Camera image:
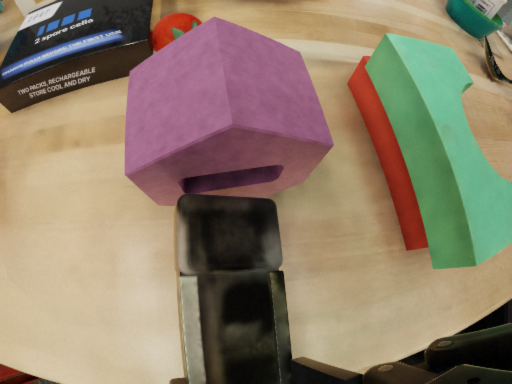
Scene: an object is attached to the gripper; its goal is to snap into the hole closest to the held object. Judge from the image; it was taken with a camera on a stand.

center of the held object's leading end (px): [225, 200]
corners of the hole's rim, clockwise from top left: [176, 179], [286, 163], [277, 180], [185, 194]
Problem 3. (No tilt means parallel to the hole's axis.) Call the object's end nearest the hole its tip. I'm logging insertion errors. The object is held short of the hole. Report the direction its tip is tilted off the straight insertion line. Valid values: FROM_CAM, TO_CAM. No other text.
FROM_CAM
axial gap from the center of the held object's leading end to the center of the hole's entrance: 0.94 cm
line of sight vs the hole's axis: 71°
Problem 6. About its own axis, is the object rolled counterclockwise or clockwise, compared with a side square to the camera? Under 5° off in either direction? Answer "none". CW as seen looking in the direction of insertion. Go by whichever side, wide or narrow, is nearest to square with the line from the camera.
clockwise
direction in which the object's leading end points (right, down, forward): [-0.09, -0.93, 0.36]
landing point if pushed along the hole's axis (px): [222, 178]
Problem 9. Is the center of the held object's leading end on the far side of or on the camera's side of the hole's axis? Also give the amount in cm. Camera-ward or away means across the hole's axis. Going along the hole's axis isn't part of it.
0.40 cm to the camera's side
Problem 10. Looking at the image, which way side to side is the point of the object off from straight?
Right
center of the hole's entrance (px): [231, 180]
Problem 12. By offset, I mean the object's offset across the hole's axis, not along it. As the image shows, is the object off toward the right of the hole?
No
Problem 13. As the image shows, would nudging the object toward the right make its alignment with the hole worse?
No
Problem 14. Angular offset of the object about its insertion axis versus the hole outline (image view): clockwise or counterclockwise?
clockwise
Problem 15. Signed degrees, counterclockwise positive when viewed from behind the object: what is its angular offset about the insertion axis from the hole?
-19
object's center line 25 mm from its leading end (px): [229, 263]
